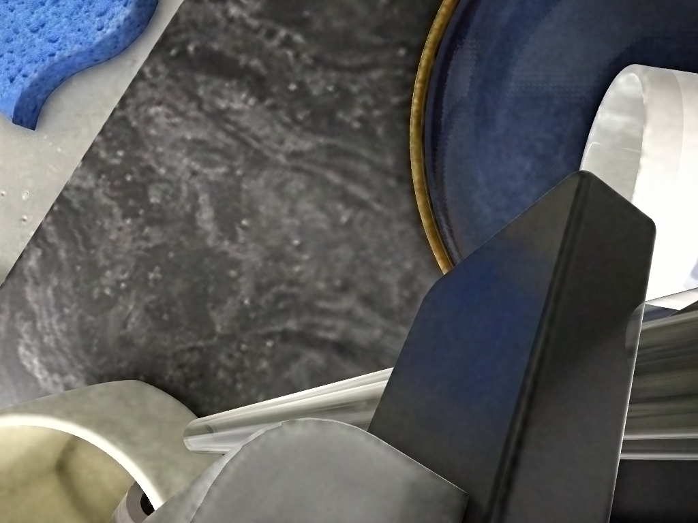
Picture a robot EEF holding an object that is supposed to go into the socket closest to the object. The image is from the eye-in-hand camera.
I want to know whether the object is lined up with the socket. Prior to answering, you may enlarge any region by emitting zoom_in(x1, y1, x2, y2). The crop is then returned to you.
zoom_in(80, 303, 300, 523)
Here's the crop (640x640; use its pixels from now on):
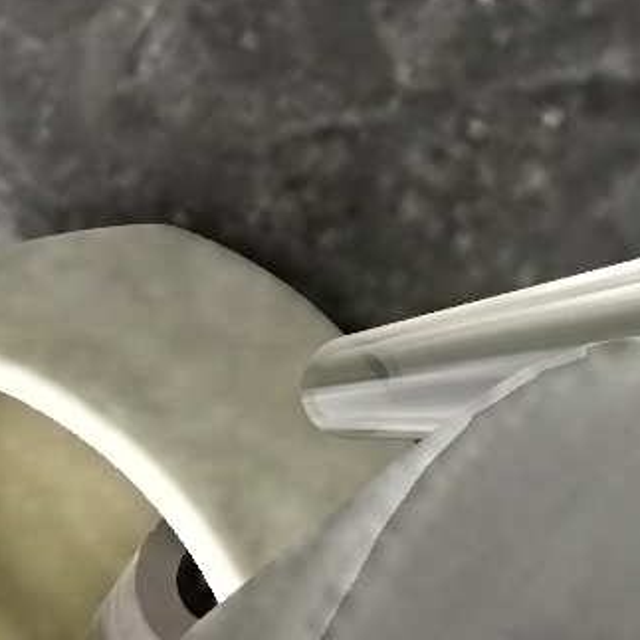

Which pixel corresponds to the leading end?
[351, 387]

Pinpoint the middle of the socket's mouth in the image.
[222, 578]

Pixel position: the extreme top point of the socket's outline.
[228, 533]

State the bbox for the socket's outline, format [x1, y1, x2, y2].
[176, 533, 267, 624]

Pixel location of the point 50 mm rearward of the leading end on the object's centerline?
[449, 374]

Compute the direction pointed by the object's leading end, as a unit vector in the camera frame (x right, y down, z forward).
[-0.33, 0.23, 0.92]

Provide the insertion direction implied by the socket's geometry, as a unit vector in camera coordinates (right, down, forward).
[-0.41, 0.51, 0.76]

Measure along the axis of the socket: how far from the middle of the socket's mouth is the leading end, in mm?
69.5 mm

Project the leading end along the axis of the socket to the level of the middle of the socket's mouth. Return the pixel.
[207, 572]

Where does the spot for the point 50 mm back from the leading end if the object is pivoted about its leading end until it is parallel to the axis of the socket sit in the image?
[506, 188]

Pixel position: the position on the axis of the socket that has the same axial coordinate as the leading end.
[370, 395]

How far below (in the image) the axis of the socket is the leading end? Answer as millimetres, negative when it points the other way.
-0.5

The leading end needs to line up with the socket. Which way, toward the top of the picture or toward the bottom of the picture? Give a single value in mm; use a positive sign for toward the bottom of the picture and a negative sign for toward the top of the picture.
+0.5

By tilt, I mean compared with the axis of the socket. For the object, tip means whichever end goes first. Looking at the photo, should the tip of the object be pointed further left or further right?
It should be pointed further left.

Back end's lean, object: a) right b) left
b

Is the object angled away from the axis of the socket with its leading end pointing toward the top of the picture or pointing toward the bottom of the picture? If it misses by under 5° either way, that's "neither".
up

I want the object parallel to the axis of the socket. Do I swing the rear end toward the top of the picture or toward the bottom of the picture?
up

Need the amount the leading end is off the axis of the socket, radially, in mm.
2.0 mm
